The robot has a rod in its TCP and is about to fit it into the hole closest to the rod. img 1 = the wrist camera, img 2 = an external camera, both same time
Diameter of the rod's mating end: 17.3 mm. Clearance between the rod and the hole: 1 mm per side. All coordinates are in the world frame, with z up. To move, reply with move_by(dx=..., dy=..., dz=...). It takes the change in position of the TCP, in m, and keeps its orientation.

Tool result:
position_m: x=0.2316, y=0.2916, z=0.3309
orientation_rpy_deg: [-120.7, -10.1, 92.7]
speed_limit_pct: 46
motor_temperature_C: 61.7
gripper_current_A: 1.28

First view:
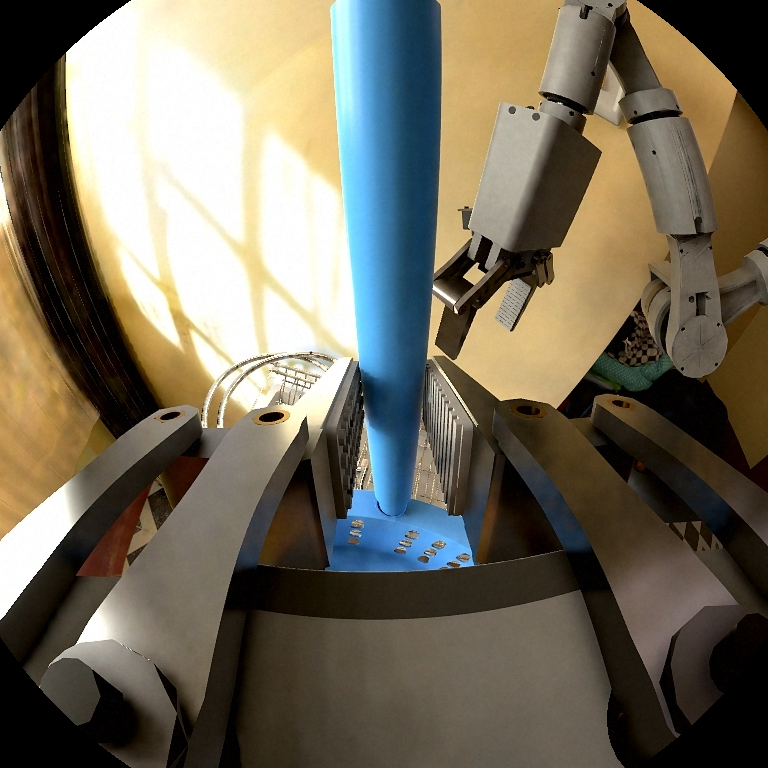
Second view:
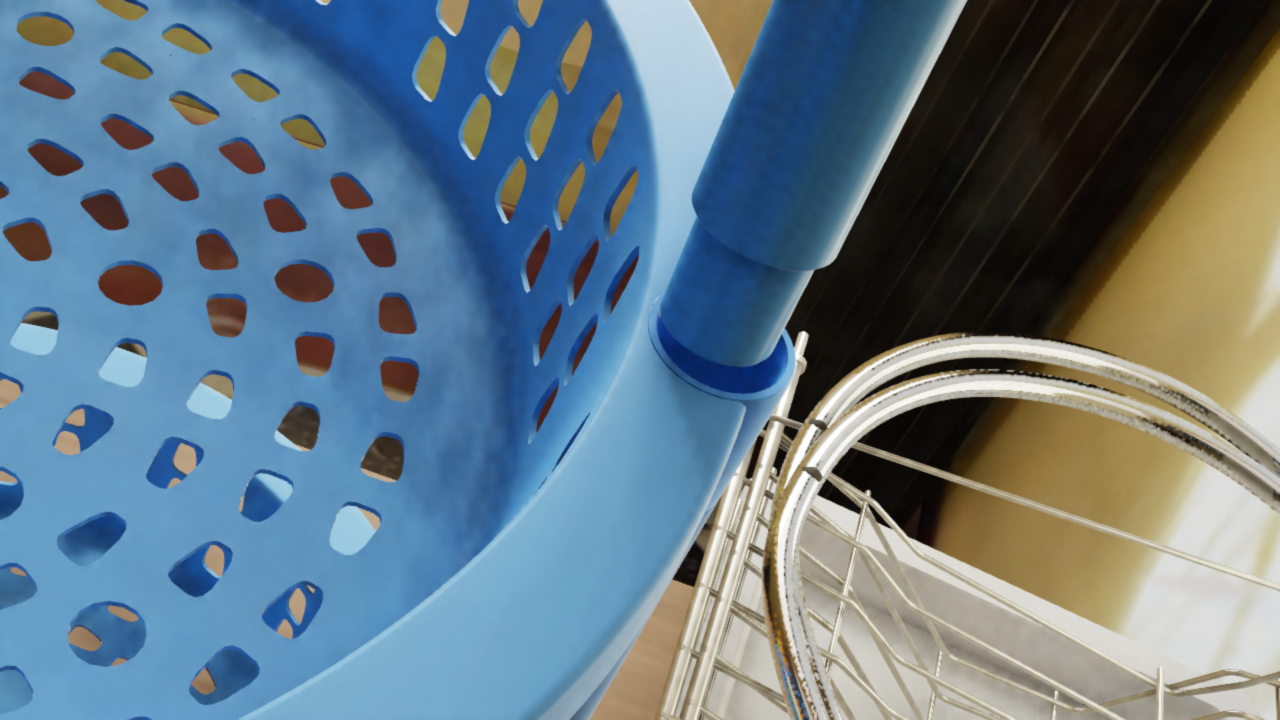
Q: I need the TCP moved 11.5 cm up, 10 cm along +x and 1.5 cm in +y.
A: move_by(dx=0.1000, dy=0.0150, dz=0.1150)

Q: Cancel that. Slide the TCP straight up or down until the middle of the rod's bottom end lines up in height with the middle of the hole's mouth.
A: move_by(dx=0.0000, dy=0.0000, dz=-0.0020)
